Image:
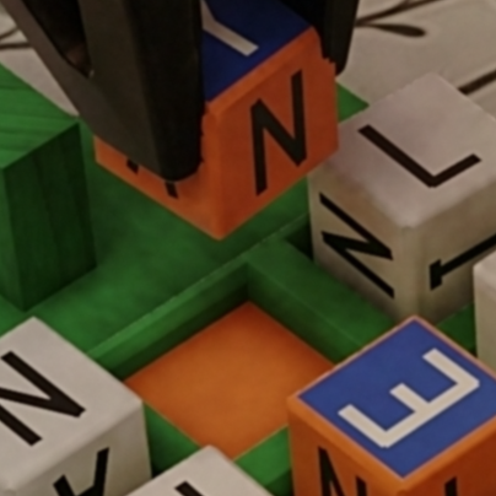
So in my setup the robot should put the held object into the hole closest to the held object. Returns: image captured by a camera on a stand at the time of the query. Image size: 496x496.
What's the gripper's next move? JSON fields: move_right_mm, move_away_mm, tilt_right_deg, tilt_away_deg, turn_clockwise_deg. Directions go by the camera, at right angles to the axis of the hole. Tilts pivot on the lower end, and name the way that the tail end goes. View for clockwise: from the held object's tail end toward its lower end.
{"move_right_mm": -0.2, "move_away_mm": 0.1, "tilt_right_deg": -1, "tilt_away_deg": 2, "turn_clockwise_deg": 5}
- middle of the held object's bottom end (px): (217, 157)
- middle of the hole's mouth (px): (236, 360)
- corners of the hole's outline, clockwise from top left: (95, 359), (247, 262), (378, 361), (224, 463)
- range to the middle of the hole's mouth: 49.6 cm
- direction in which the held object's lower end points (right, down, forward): [0.09, 0.69, 0.72]
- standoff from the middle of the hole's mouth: 31.8 mm
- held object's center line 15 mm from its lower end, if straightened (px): (207, 55)
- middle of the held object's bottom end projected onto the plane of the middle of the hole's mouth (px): (237, 360)
